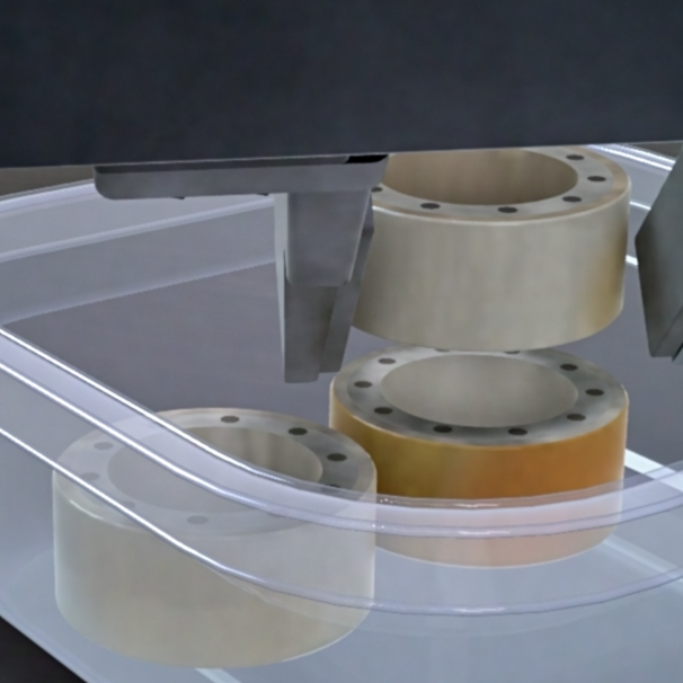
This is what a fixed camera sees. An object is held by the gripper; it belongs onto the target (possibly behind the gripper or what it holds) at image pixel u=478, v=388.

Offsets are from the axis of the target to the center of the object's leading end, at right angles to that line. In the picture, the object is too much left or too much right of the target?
Too much left

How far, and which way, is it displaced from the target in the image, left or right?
1.5 mm left

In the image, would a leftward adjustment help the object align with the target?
No

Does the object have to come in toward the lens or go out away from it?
in
